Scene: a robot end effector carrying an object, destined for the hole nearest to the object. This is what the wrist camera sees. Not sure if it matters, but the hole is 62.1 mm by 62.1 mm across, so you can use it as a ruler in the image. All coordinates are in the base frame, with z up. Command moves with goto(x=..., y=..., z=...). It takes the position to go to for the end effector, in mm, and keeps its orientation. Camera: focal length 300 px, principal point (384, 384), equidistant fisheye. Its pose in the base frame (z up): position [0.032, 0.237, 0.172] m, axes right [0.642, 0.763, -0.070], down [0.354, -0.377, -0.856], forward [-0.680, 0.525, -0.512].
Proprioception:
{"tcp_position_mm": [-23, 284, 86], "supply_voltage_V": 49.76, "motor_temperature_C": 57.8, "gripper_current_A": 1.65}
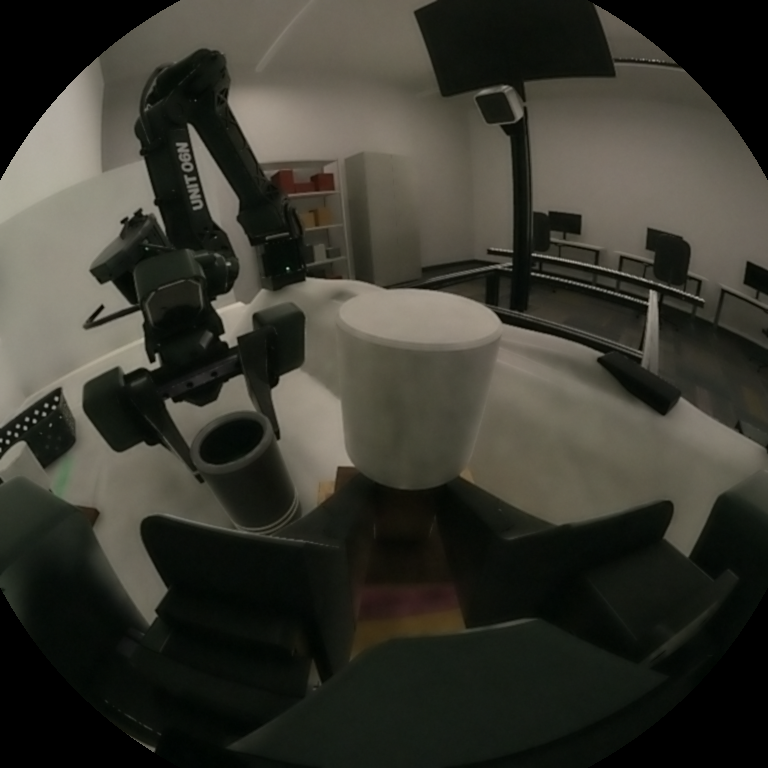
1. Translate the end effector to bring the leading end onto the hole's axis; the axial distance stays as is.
goto(x=-24, y=284, z=86)
